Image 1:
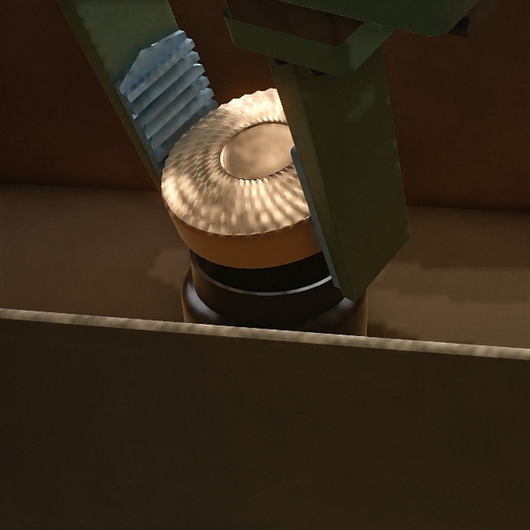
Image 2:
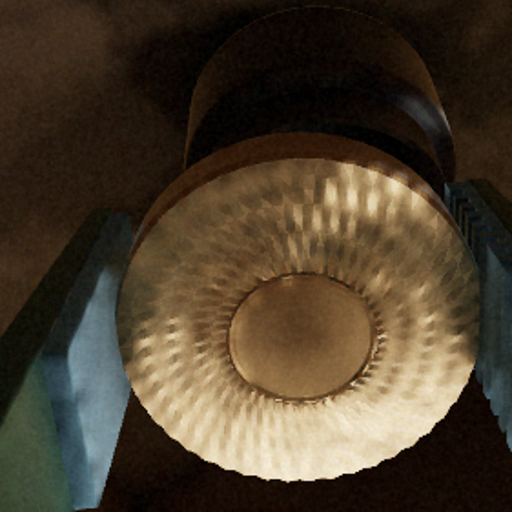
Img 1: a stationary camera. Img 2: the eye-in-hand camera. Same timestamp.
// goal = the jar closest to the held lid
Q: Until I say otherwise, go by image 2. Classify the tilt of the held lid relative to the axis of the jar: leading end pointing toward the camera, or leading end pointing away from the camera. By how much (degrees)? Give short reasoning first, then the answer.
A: Leading end at (297,296)
10 mm back along its center line: (300,327)
If it were straight, that would be at (301,343)
The difference has a component of 13.4 px toward the camera
At about 4.58 px/mm, that's 13.4 / 4.58 = 2.9 mm
Its tail end leans asin(2.9 / 10) = 17° that way, so its leading end points away from the camera
Final answer: Away, 17 degrees

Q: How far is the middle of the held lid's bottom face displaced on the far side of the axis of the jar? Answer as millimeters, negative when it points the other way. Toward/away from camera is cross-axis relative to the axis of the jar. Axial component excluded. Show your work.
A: Image 2: leading end at (297,296), jar at (325,225)
Image 1: leading end at (274,188), jar at (271,244)
Let g be the gap along the axis, d the offset away from image 2's camera, and s the offset to the right in image 2
s ≈ -6.0 mm
In image 2 it looks 10.8 mm out along the axis: 0.64 g + 0.77 d + 0.02 s = 10.8
In image 1 it looks 1.5 mm across the axis (right is positive): 0.68 d - 0.73 s = 1.5
Solving: g = 22.2 mm, d = -4.2 mm
Final answer: -4.2

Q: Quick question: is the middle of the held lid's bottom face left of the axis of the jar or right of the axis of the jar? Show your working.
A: Leading end at (297,296), jar at (325,225)
Gap along the axis ≈ 22.4 mm
Pushed straight on, it lands at (291,210)
Its miss has a component of 32.4 px left
Scale that way ≈ 5.42 px/mm
Offset = 32.4 / 5.42 = 6.0 mm
Final answer: Left
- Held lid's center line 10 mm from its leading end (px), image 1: (264,160)
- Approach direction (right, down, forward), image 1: [0.05, 0.81, 0.58]
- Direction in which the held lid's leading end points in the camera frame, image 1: [0.26, 0.65, 0.72]
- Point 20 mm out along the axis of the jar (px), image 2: (334,301)
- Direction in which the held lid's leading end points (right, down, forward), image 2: [-0.03, -0.37, 0.93]
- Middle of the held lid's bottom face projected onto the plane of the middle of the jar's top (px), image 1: (278,259)

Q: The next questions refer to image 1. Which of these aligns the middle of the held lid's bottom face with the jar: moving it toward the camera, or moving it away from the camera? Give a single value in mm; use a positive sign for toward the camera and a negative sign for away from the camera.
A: -7.1
